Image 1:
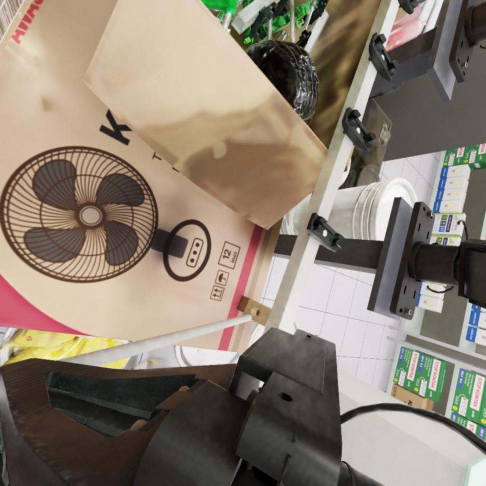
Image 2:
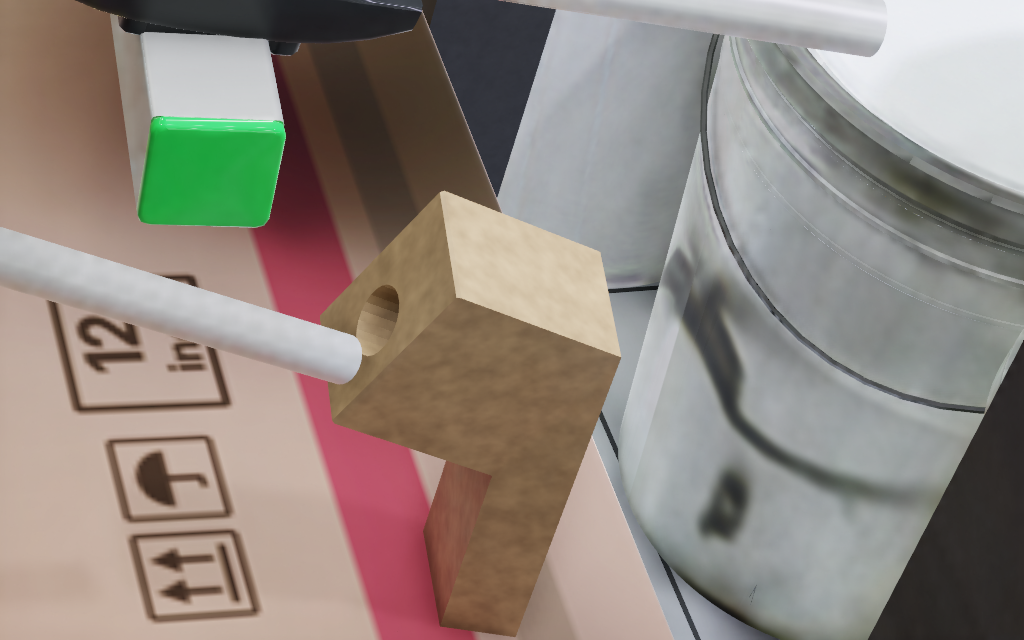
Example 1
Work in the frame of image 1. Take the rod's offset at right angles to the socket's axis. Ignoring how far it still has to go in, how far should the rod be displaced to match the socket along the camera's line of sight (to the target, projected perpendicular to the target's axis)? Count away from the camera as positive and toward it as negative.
-2.9 mm
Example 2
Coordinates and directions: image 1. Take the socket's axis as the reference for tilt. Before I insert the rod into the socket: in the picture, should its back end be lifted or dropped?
Lifted
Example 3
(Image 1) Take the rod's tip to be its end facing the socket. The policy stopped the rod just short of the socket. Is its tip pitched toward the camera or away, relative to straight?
Its tip is pitched away from the camera.
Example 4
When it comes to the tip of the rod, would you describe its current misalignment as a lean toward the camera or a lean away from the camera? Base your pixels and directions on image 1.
Away
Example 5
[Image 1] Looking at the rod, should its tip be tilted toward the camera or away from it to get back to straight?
toward
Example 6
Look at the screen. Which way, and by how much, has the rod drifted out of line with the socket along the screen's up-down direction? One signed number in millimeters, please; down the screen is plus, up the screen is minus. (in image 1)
+8.0 mm
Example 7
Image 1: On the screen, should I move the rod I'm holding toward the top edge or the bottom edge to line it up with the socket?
top
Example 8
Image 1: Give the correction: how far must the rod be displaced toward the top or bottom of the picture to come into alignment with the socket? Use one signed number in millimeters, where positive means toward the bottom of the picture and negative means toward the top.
-8.0 mm
